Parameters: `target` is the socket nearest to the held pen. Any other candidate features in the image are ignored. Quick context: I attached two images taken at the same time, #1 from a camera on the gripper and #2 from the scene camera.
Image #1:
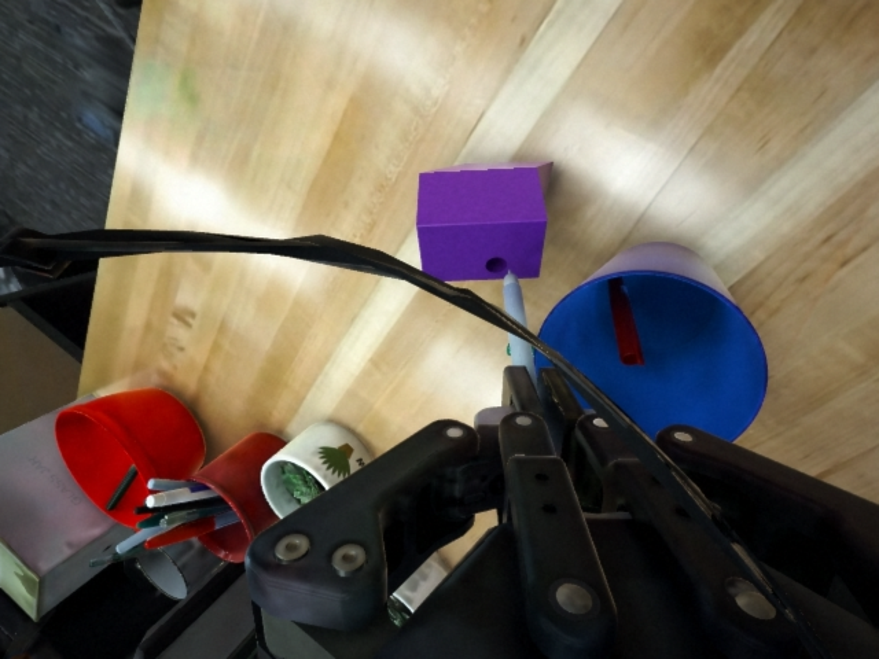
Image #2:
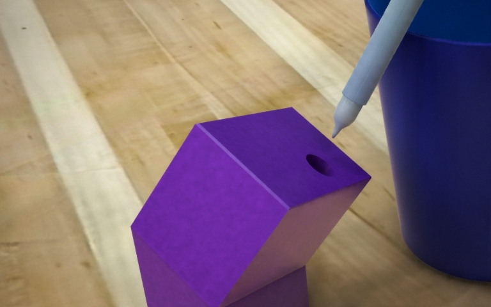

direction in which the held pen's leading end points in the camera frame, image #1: [0.02, -0.71, 0.71]
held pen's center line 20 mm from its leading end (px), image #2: [363, 80]
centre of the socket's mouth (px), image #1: [496, 265]
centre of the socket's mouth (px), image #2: [320, 165]
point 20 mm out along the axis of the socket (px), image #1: [499, 296]
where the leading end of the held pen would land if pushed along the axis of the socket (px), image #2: [319, 155]
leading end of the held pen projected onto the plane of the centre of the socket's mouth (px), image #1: [508, 259]
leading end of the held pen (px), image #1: [509, 270]
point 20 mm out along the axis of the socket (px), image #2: [358, 113]
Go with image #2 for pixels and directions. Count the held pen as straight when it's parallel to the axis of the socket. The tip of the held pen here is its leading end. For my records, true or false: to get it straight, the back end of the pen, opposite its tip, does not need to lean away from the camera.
True
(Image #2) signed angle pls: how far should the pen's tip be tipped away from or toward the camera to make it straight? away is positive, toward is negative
+2°
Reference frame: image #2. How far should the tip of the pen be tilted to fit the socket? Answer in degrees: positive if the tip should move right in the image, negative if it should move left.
-7°
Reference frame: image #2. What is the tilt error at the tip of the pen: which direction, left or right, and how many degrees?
Right, 7°
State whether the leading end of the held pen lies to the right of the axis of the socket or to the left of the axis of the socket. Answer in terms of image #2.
left
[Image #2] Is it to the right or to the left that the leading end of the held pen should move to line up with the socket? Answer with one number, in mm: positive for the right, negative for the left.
1.8
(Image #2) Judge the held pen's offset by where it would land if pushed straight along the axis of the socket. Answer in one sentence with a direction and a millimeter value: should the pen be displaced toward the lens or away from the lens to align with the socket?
It should be displaced 6.2 mm toward the lens.
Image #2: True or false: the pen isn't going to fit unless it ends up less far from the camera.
True
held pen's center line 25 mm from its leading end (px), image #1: [514, 306]
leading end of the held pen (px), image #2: [332, 137]
